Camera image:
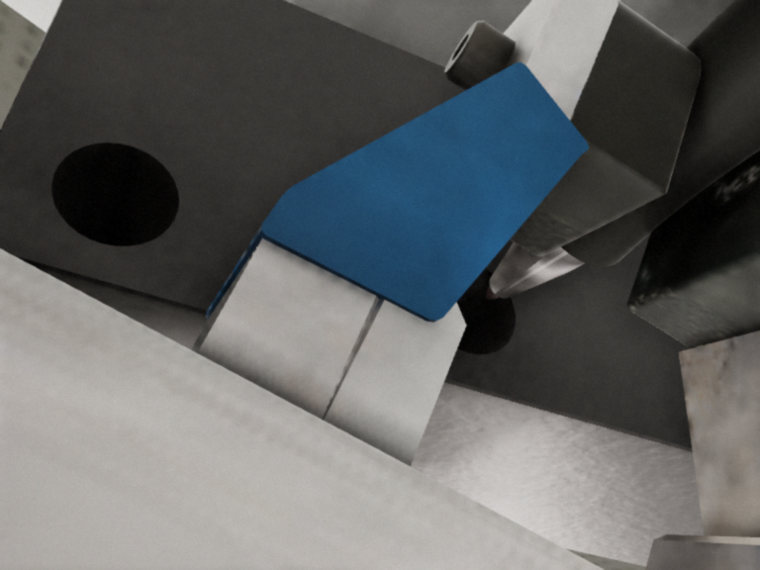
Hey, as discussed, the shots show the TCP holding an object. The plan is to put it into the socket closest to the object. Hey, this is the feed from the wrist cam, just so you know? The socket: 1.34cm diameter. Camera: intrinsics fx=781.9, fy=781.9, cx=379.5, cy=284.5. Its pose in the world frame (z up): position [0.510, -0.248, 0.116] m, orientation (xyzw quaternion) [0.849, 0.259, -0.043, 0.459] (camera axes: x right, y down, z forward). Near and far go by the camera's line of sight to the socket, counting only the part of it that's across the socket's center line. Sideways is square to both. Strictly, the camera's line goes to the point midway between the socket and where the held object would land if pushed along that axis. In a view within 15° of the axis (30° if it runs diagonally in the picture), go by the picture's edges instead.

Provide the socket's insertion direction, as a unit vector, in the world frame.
[0.00, -1.00, 0.00]

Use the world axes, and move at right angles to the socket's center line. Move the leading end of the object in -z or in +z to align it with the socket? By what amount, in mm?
2.3 mm +z

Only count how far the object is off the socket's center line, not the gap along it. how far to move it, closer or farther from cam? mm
closer, 2.9 mm

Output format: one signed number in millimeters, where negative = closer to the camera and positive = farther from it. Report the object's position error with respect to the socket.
2.9

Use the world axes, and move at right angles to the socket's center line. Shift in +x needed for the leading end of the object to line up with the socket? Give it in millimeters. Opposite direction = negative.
-1.9

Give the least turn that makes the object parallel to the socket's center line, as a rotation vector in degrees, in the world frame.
[3, 0, 2]

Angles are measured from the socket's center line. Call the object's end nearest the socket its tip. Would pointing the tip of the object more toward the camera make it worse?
Yes

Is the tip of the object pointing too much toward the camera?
Yes
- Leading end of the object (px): [487, 297]
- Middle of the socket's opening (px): [470, 305]
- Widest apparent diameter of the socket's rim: 106 px
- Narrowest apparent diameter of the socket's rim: 80 px
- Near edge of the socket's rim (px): [438, 332]
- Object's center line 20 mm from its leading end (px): [587, 214]
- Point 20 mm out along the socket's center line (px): [562, 226]
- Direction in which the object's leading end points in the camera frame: [-0.44, 0.47, 0.77]
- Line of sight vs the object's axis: 45°

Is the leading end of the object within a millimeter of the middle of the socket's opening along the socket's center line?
Yes
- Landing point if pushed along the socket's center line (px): [486, 298]
